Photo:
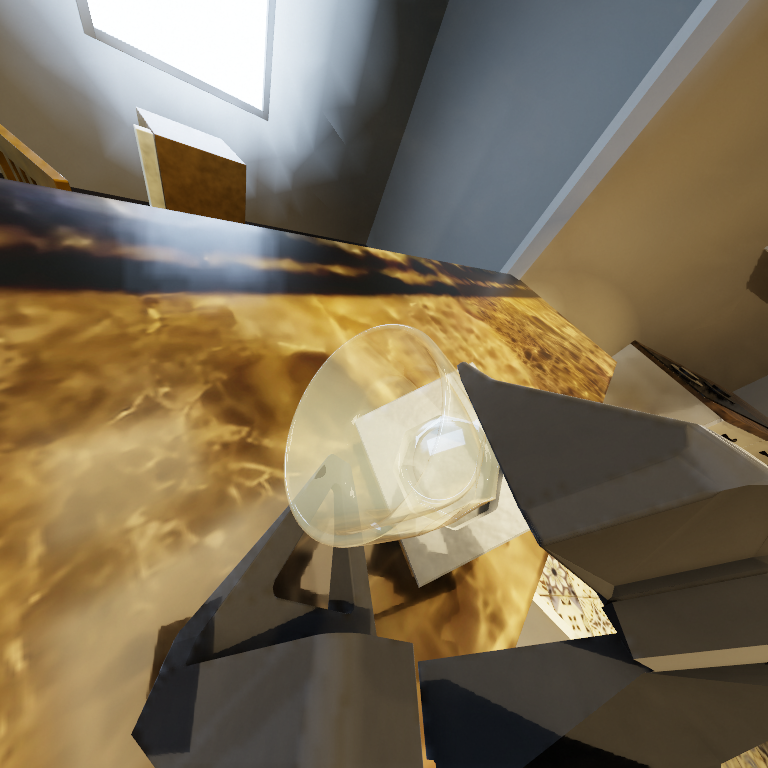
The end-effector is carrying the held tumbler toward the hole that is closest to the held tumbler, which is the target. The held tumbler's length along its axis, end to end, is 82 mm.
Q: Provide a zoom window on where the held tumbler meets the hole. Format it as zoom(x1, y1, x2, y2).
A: zoom(270, 200, 620, 550)
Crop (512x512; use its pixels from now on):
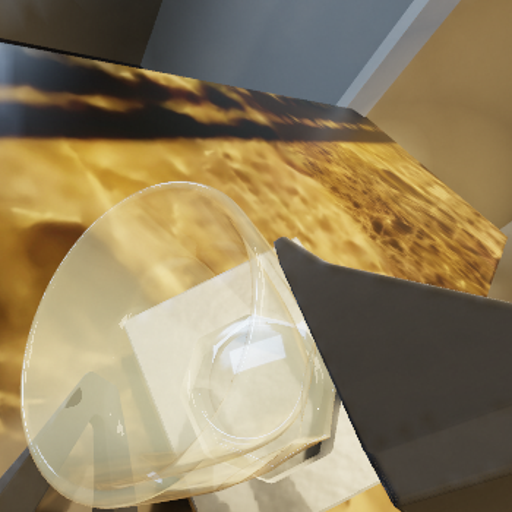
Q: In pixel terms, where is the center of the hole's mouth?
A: (258, 389)
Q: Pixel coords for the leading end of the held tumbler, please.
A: (260, 381)
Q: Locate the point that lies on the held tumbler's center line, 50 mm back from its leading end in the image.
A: (188, 348)
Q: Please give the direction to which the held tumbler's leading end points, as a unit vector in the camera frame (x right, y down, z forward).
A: [0.62, 0.41, 0.67]
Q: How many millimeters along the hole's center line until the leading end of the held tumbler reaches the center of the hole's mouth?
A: Can't tell exactly when looking along the axis: about 18 to 36 mm. A look from the side would help.
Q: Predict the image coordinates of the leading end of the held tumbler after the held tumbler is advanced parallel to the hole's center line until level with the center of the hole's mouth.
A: (259, 389)
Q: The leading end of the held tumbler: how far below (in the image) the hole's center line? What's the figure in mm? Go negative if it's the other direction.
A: 0.1
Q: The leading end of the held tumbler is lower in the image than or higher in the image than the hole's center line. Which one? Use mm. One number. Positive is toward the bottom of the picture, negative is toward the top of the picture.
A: 0.1
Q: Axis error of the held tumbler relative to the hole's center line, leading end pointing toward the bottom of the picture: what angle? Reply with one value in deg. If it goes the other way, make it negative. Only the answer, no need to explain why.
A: 2.6
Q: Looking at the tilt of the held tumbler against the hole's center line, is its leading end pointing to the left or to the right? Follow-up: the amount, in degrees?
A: right, 26.8 degrees
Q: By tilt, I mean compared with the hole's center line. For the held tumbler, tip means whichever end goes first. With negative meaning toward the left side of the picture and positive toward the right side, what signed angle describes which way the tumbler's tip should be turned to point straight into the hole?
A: -26.8°
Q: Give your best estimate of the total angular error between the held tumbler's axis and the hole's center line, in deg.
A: 27.0 degrees
